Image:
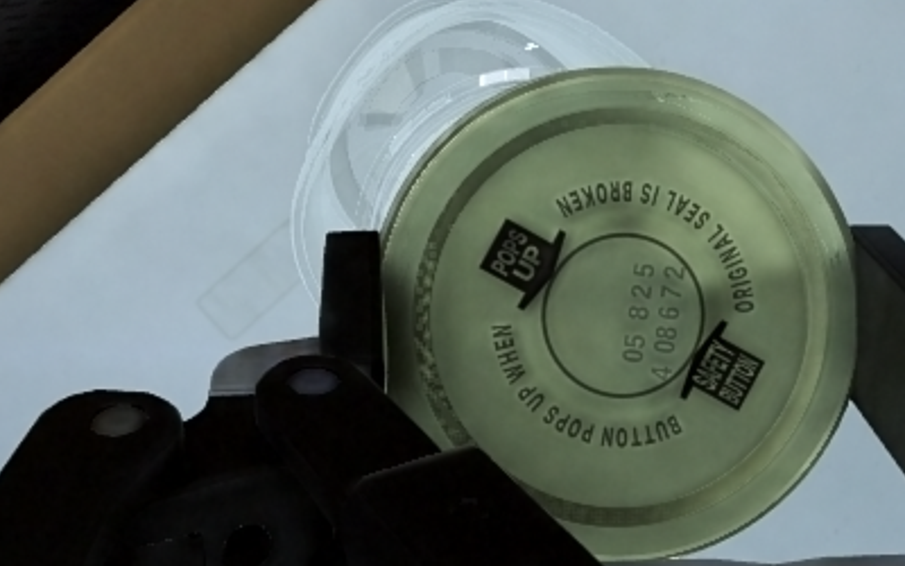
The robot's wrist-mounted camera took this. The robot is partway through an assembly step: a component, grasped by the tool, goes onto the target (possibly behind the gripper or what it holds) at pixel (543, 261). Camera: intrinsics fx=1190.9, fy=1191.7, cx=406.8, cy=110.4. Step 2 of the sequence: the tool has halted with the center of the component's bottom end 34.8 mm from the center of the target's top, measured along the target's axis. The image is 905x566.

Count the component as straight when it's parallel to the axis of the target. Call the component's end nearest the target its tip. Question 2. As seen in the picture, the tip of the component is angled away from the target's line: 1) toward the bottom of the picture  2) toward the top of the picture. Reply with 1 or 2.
1
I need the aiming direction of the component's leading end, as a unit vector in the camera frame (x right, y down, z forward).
[-0.05, 0.00, 1.00]
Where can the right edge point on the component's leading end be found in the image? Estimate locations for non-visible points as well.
(835, 300)
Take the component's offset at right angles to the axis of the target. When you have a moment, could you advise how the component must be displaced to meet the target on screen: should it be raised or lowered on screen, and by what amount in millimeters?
Lowered, 1.8 mm
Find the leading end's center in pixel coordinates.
(604, 303)
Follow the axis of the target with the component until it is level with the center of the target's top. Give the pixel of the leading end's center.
(561, 251)
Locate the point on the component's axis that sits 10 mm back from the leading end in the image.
(620, 316)
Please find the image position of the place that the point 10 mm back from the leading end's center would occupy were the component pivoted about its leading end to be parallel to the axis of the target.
(620, 323)
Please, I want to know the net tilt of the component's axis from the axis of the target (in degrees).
5
